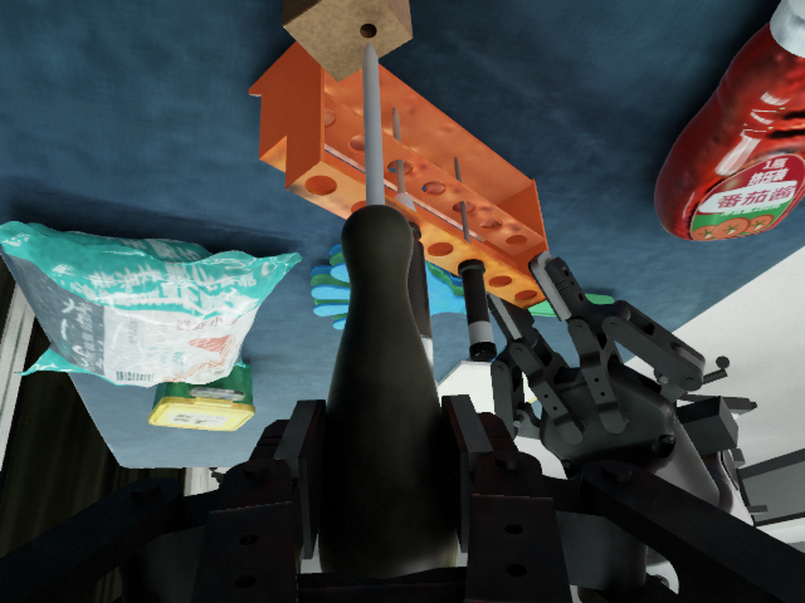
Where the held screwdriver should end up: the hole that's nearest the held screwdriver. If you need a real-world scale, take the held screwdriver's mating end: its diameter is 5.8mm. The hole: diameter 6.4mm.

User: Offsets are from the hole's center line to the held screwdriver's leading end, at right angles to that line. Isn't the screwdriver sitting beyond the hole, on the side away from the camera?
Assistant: Yes

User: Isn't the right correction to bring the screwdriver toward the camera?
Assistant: Yes

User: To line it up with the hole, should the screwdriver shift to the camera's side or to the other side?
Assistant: the camera's side

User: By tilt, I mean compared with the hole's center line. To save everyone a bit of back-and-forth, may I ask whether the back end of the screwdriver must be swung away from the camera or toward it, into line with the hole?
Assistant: Away

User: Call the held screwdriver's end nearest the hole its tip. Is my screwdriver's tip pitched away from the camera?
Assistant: Yes.
